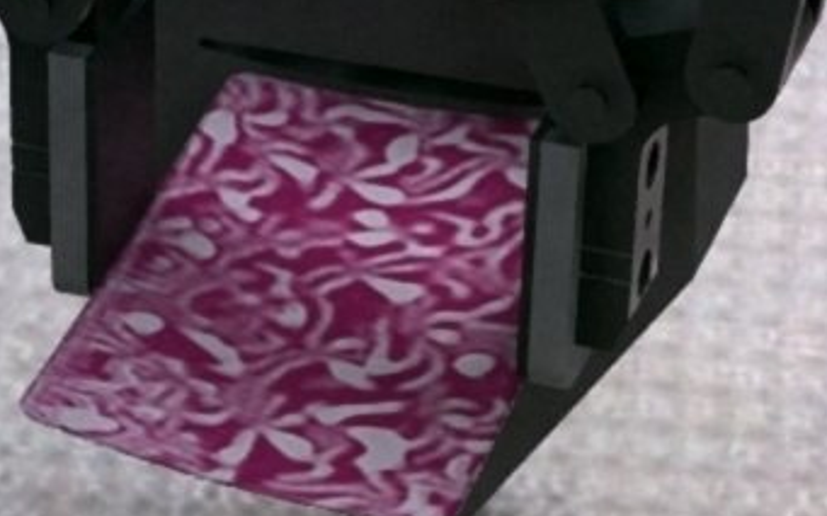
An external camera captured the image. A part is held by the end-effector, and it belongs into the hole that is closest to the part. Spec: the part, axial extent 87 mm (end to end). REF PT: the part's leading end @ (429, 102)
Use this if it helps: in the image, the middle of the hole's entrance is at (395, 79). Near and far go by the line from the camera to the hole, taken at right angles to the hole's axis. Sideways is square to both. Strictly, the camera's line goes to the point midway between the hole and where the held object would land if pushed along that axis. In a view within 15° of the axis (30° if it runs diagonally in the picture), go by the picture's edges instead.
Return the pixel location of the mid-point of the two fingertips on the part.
(331, 295)
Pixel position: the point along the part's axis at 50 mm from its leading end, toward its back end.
(319, 313)
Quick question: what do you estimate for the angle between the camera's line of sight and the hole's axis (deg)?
34°
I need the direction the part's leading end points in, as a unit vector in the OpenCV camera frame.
[0.26, -0.59, 0.76]
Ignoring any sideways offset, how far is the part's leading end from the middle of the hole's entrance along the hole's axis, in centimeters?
0.3 cm
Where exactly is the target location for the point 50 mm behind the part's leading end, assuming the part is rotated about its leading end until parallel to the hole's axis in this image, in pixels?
(314, 281)
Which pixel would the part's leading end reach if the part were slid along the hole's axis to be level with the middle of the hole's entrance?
(436, 91)
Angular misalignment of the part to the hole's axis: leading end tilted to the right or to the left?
Left
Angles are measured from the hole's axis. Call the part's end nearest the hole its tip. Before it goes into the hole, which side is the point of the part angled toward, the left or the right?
It's angled toward the left.
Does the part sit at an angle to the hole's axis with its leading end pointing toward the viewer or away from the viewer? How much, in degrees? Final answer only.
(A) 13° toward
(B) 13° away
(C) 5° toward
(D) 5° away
C
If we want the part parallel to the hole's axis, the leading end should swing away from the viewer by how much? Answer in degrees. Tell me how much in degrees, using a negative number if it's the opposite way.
+5
